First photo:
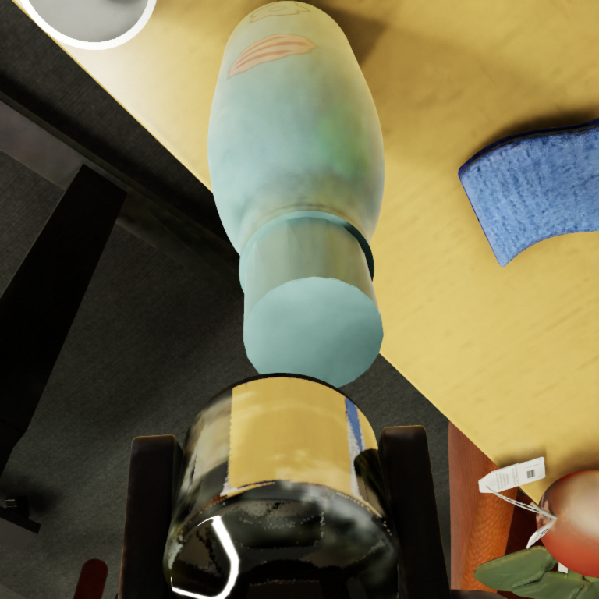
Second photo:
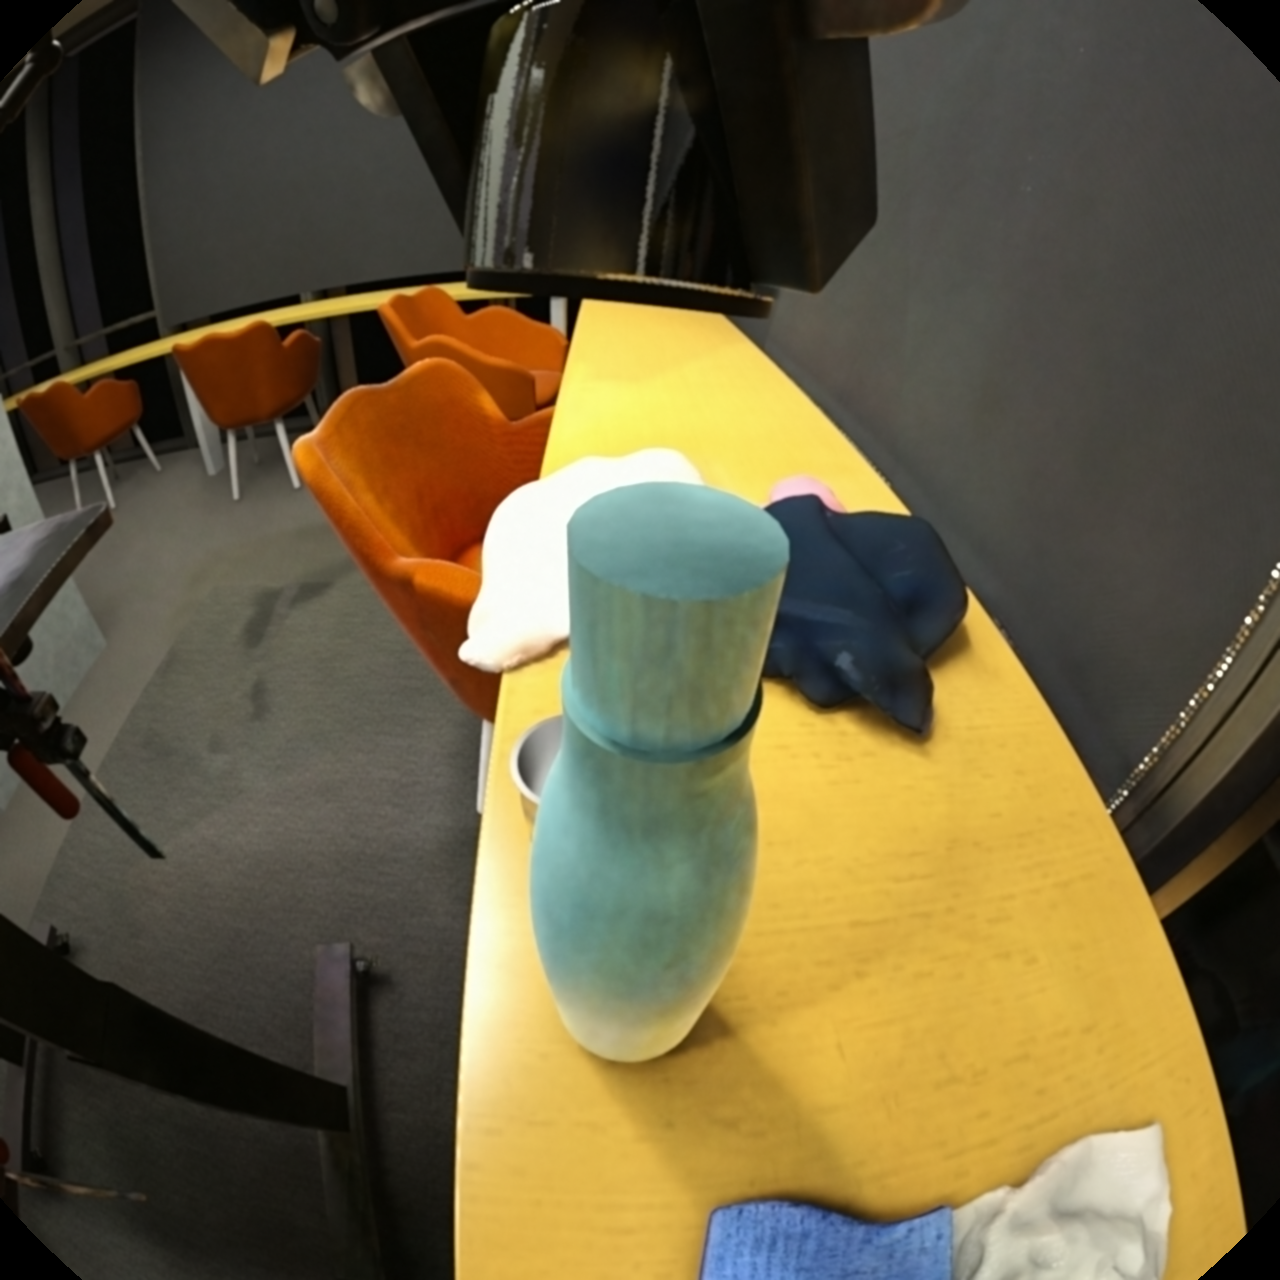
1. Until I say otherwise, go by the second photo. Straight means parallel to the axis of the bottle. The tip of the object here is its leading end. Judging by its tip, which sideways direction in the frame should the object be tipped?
Right
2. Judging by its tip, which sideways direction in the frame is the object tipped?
Left
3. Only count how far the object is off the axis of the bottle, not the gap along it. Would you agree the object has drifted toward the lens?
No
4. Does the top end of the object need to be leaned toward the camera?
Yes
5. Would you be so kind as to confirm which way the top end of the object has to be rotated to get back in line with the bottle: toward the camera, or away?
Toward
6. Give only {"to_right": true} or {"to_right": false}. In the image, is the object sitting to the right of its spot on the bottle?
{"to_right": false}
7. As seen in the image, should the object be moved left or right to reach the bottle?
Right
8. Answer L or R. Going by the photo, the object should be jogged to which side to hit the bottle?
R
